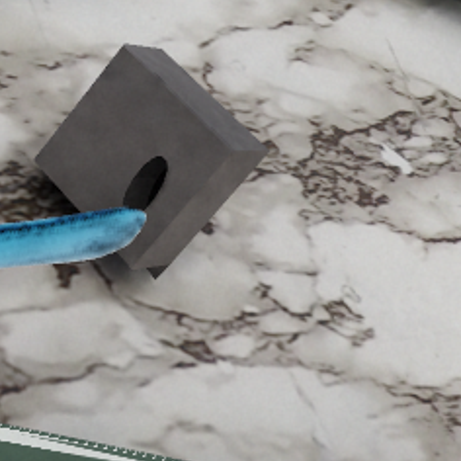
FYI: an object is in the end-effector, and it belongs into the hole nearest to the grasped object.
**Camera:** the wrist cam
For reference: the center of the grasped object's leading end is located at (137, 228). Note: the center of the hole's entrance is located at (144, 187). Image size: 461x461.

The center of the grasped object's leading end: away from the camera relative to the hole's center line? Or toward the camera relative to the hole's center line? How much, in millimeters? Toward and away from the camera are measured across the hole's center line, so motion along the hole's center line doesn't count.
toward, 6.0 mm
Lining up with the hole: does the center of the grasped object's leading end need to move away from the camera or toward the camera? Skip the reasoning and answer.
away
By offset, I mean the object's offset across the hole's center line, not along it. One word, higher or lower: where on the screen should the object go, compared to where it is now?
higher
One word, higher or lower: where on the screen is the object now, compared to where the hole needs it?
lower
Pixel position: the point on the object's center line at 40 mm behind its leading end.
(20, 241)
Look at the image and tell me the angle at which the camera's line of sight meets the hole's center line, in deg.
28°
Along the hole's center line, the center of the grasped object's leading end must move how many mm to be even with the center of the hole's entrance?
15.0 mm
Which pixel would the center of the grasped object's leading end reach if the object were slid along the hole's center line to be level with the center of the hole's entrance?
(174, 225)
